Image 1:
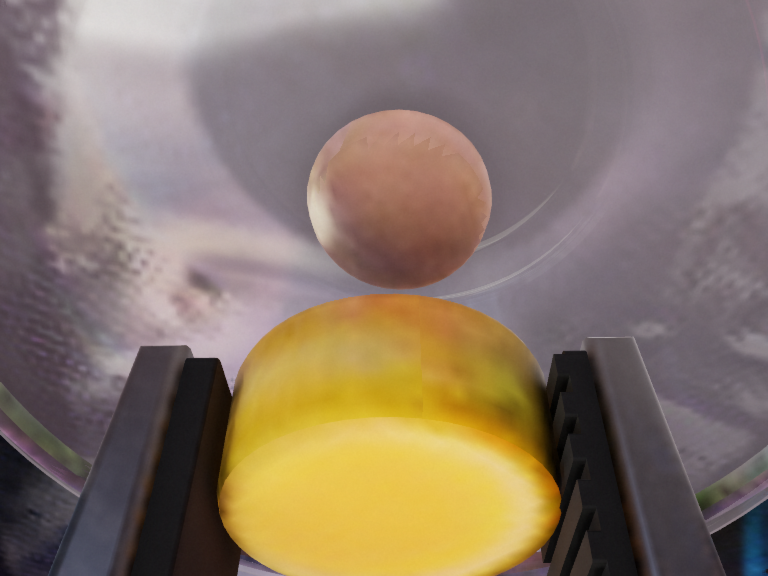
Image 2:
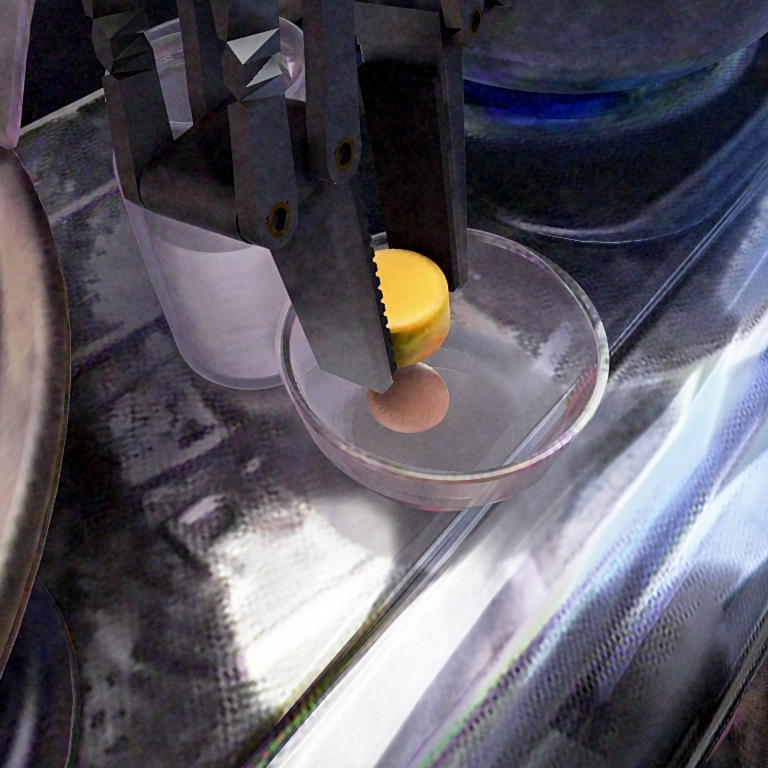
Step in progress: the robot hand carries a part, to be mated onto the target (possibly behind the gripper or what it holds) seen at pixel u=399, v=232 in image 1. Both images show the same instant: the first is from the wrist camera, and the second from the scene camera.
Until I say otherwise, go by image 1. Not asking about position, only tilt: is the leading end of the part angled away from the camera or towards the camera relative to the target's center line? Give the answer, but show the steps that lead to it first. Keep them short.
Leading end at (389,398)
10 mm back along its center line: (386,481)
If it were straight, that would be at (385,475)
The difference has a component of 5.3 px away from the camera
At about 6.63 px/mm, that's 5.3 / 6.63 = 0.8 mm
Its back end leans asin(0.8 / 10) = 5° that way, so its leading end points towards the camera
=> Towards

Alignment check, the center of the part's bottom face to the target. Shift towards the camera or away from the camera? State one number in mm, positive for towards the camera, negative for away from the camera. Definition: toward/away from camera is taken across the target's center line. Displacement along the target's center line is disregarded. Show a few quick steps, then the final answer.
Image 1: leading end at (389,398), target at (399,232)
Image 2: leading end at (393,324), target at (408,383)
Let g be the gap along the axis, d the offset away from image 1's camera, and s the offset to the right in image 1
s ≈ -0.4 mm
In image 1 it looks 17.3 mm out along the axis: 0.55 g + 0.83 d = 17.3
In image 2 it looks -4.7 mm across the axis (right is positive): -0.85 d - 0.53 s = -4.7
Solving: g = 22.7 mm, d = 5.8 mm
=> 5.8

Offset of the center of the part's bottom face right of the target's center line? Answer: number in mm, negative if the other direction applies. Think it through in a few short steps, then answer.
Leading end at (389,398), target at (399,232)
Gap along the axis ≈ 22.7 mm
Pushed straight on, it lands at (395,269)
Its miss has a component of 3.2 px left
Scale that way ≈ 7.86 px/mm
Offset = 3.2 / 7.86 = 0.4 mm
=> -0.4

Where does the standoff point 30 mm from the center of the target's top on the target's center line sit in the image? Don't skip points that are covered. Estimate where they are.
(392,413)

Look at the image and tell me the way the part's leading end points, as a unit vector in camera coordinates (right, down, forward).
[0.03, -0.68, 0.74]

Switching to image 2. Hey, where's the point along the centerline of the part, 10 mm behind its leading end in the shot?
(390,299)

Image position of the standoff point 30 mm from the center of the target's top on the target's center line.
(410,317)

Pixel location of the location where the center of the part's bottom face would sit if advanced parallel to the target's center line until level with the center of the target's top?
(393,374)

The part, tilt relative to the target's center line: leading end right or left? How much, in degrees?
4 deg right

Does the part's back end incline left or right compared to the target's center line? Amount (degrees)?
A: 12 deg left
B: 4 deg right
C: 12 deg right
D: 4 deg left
D
